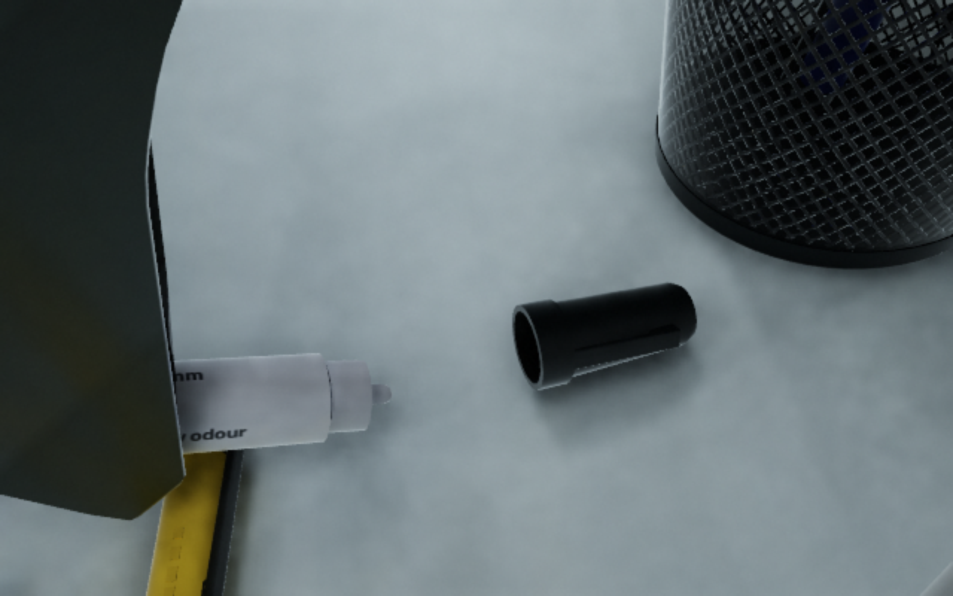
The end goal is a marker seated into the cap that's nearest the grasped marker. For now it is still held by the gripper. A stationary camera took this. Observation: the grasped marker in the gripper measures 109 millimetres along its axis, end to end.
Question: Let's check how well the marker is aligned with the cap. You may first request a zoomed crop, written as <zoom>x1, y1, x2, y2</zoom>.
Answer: <zoom>130, 46, 680, 596</zoom>
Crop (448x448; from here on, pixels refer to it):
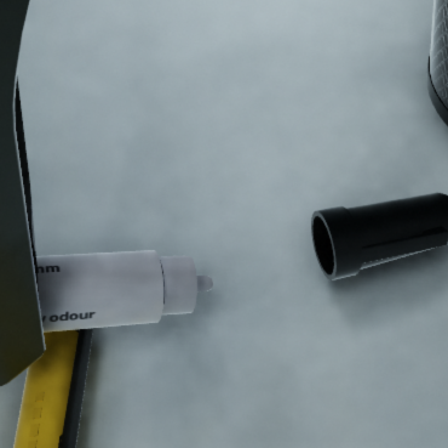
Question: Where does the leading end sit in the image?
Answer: [213, 283]
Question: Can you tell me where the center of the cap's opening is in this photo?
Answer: [323, 245]
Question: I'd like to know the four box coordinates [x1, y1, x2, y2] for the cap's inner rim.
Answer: [313, 216, 334, 274]
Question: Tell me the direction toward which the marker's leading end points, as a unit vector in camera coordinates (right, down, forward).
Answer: [0.92, -0.02, 0.40]
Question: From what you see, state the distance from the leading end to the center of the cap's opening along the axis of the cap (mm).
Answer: 26.9 mm
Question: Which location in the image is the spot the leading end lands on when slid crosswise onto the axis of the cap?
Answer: [210, 271]
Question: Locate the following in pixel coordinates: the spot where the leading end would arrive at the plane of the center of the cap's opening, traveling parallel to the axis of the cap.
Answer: [325, 256]
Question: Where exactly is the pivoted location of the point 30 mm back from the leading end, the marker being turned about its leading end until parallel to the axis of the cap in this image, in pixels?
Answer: [77, 314]
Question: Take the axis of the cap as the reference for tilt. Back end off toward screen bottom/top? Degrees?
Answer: Toward screen top, 9°
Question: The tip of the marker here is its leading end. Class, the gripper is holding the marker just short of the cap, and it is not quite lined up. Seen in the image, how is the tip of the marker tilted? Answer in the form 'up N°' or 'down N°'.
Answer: down 9°
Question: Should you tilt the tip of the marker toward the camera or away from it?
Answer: toward
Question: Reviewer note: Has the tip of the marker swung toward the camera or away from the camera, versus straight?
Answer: The tip has swung 11° away from the camera.
